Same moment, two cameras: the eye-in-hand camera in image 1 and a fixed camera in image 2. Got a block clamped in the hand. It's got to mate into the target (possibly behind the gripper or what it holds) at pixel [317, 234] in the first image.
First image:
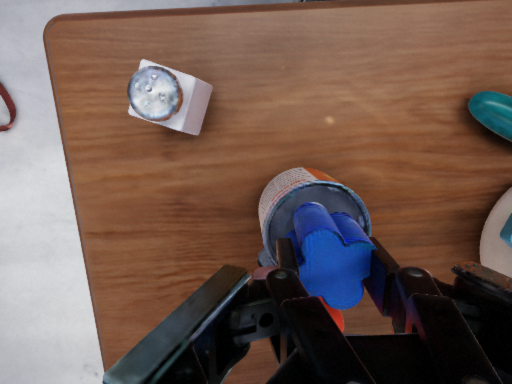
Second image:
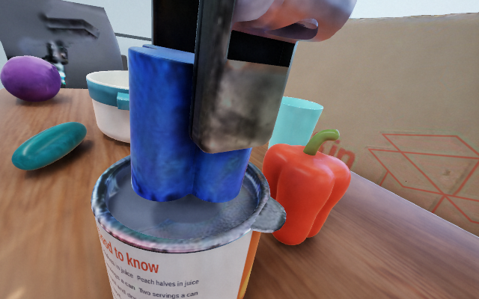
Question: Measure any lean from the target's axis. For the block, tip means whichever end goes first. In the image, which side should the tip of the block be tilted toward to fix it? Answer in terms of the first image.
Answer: Left

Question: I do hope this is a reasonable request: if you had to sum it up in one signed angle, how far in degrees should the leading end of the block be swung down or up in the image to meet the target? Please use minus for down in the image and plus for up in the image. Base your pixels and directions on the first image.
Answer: -3°
